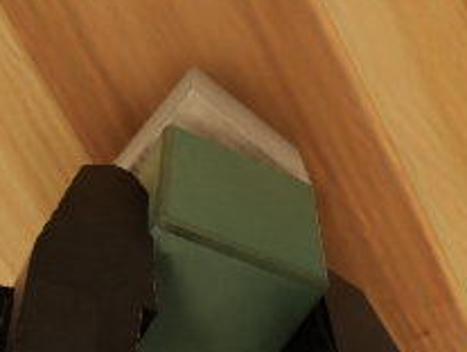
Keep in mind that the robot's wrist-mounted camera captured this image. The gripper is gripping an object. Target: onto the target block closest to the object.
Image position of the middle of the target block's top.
(204, 198)

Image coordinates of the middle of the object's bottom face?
(204, 214)

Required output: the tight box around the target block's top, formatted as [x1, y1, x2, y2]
[94, 88, 315, 299]

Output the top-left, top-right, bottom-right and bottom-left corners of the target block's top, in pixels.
(191, 88), (315, 189), (216, 299), (94, 207)

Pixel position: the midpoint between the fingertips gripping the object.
(200, 262)

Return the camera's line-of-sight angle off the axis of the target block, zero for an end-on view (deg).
18°

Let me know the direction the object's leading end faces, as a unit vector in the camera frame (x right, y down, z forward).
[-0.06, -0.57, 0.82]

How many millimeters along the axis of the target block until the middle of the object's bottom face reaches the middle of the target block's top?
8.5 mm

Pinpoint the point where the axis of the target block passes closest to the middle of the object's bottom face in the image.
(203, 212)

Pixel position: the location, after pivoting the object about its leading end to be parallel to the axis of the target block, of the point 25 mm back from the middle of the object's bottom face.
(203, 268)

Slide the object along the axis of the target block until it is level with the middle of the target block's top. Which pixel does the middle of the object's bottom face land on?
(204, 200)

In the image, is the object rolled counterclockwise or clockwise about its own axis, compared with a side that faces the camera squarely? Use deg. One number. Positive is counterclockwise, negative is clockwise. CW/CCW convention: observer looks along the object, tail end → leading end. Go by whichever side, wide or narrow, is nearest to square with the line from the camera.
-26

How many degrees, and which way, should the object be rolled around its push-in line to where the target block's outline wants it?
13° clockwise.

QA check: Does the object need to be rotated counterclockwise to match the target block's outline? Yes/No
No

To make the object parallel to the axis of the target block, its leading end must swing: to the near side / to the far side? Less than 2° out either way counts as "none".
far side

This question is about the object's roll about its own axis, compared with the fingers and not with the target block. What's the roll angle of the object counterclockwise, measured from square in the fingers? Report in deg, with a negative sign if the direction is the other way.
+2
